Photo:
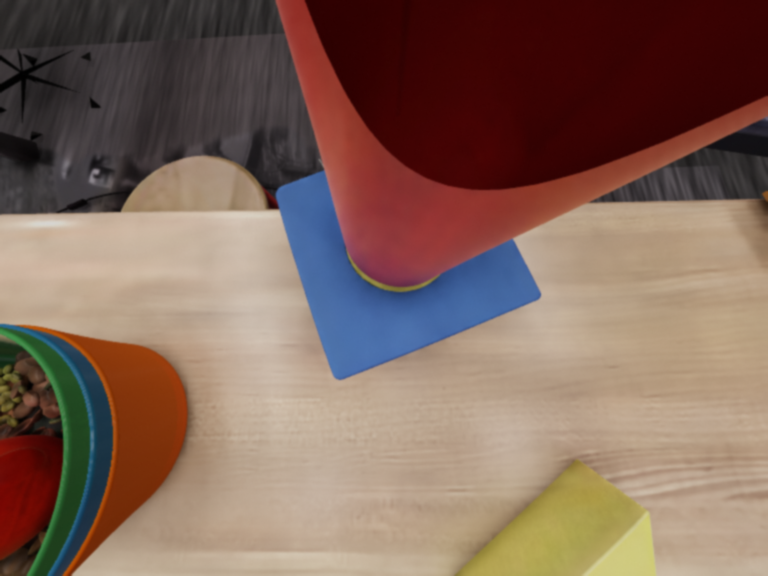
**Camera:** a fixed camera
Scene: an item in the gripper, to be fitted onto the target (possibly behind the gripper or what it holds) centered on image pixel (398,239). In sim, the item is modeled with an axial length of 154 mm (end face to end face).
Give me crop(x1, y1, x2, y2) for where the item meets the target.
crop(210, 0, 640, 430)
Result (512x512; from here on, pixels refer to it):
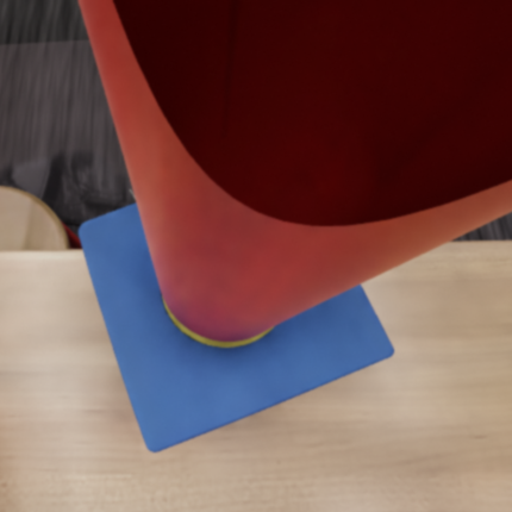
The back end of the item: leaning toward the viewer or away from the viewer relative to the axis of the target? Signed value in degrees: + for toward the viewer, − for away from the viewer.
3
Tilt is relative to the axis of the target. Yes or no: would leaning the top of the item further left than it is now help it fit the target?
yes
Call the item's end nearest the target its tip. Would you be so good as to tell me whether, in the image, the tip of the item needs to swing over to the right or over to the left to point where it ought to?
It needs to swing 6° over to the right.
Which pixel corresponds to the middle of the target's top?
(224, 285)
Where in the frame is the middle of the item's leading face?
(225, 276)
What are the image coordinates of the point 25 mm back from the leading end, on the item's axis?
(245, 226)
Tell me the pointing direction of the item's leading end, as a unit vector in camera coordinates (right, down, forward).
[-0.08, 0.14, 0.99]
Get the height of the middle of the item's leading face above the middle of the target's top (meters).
0.005
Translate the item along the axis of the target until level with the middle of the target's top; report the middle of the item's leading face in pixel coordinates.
(224, 284)
